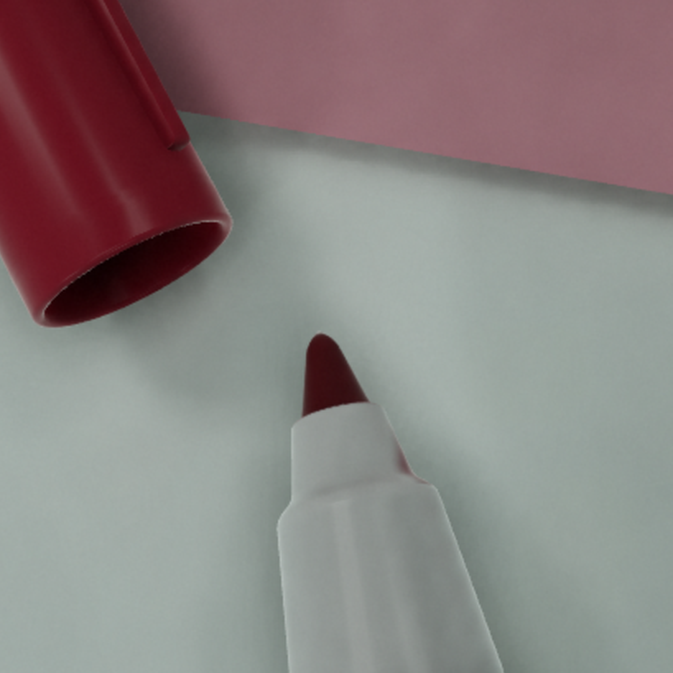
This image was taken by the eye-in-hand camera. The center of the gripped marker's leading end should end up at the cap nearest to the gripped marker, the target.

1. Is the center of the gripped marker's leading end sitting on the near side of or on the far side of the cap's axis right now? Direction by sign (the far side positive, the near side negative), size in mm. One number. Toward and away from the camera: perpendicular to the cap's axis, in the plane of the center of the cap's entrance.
-4.6
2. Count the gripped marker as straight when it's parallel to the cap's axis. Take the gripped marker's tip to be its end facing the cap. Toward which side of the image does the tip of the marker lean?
Right
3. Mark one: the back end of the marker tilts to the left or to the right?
left
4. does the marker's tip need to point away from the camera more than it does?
no
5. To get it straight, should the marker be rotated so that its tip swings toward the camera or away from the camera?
Toward the camera
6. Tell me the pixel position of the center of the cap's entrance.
(136, 275)
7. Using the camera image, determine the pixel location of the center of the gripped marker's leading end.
(318, 330)
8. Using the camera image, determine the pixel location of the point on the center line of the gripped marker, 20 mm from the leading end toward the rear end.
(383, 629)
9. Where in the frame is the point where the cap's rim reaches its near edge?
(118, 254)
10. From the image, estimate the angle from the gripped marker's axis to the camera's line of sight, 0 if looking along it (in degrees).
71°
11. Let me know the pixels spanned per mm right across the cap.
14.3
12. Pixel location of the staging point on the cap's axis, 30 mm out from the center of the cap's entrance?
(334, 655)
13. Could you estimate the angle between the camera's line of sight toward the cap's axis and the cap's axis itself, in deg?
76°
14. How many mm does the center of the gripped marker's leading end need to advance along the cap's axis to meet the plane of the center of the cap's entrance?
9.9 mm
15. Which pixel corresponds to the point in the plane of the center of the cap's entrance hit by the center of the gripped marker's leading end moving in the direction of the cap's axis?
(248, 196)
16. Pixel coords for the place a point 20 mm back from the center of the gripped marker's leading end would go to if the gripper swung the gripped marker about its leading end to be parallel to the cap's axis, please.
(459, 600)
